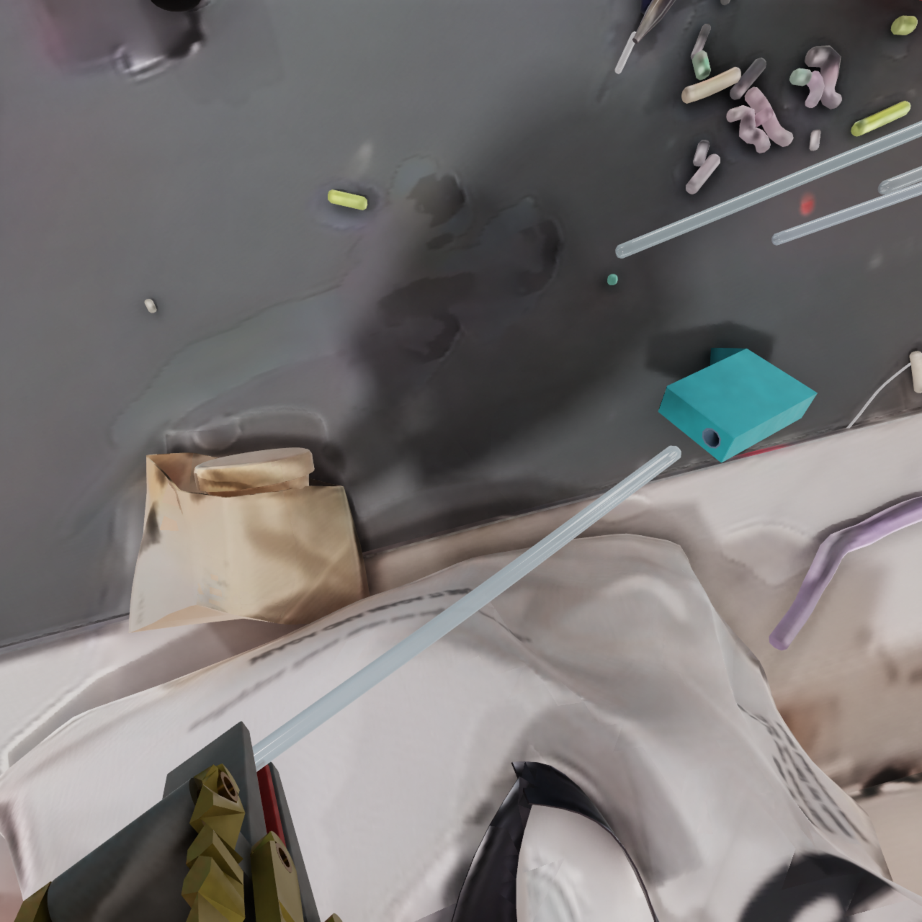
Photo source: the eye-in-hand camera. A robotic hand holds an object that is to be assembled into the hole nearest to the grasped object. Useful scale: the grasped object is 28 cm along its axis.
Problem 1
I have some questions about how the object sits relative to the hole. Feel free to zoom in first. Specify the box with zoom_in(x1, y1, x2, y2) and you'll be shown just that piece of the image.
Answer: zoom_in(620, 410, 750, 540)
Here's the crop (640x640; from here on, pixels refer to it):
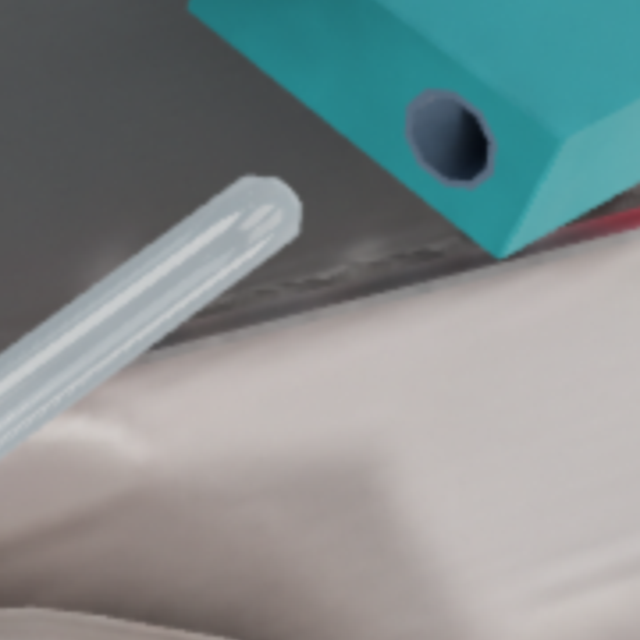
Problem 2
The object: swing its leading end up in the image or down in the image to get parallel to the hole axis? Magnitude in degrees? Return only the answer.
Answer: down, 7.2°
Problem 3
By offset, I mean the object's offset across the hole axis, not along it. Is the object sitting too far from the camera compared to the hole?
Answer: Yes
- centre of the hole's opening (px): (449,139)
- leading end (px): (282,196)
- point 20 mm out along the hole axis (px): (283,227)
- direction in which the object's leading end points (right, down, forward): [0.80, -0.50, 0.34]
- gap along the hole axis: 1.69 cm
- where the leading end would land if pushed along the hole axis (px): (422,123)
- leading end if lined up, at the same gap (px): (309,213)
